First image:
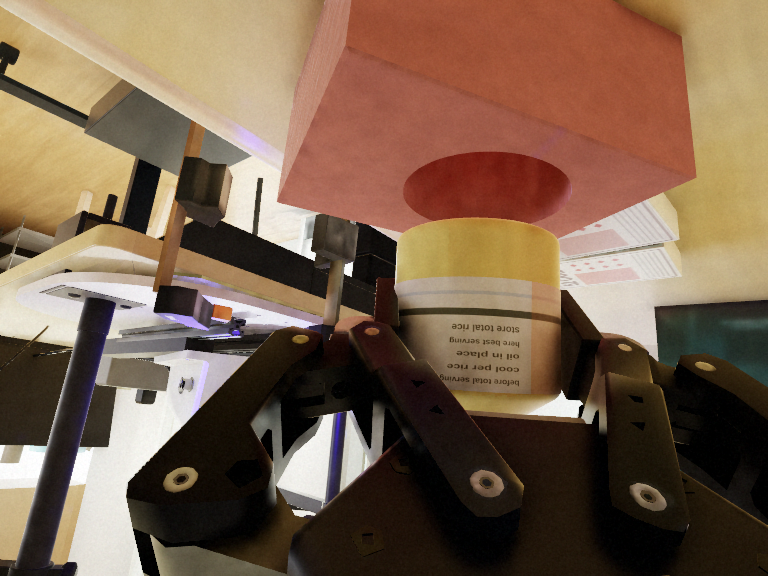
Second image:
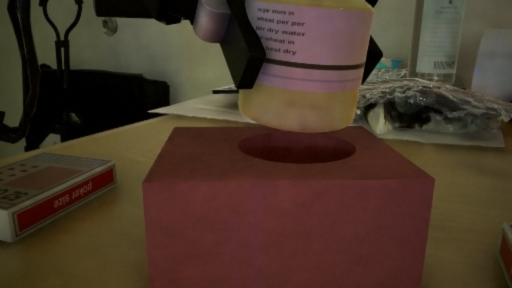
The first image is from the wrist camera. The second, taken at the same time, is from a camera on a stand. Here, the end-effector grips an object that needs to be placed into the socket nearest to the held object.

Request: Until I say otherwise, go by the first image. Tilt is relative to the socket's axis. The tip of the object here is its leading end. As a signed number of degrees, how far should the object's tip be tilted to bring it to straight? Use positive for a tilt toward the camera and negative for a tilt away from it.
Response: -7.0°
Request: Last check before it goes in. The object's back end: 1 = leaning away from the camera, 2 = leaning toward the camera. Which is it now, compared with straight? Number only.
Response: 1
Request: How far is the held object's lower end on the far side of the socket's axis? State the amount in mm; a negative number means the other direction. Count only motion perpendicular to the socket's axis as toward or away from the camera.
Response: 0.9
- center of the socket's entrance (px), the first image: (484, 196)
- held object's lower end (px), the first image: (476, 238)
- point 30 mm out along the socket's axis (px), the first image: (481, 277)
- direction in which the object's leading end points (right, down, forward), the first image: [0.06, -0.99, 0.15]
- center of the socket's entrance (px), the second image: (296, 145)
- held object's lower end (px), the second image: (294, 116)
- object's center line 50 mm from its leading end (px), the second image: (308, 7)
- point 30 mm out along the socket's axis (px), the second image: (298, 85)
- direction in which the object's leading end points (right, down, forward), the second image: [-0.09, 0.93, 0.36]
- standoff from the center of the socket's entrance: 15.3 mm
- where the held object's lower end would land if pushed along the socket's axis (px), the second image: (293, 146)
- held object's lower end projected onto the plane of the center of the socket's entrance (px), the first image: (477, 198)
